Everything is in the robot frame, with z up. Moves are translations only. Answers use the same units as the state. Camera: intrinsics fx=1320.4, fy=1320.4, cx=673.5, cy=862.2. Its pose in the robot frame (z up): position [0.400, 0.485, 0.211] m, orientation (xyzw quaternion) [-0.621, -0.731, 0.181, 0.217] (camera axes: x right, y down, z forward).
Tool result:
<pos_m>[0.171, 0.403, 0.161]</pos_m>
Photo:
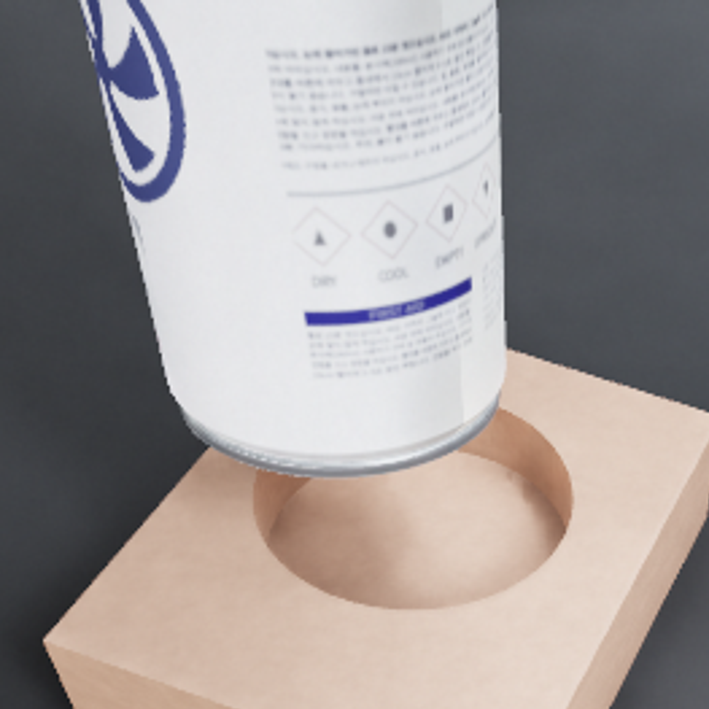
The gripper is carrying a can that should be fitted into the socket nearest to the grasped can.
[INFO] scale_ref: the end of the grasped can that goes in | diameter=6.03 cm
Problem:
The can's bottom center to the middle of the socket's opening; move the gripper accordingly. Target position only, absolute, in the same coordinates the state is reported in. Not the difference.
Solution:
[0.163, 0.413, 0.132]
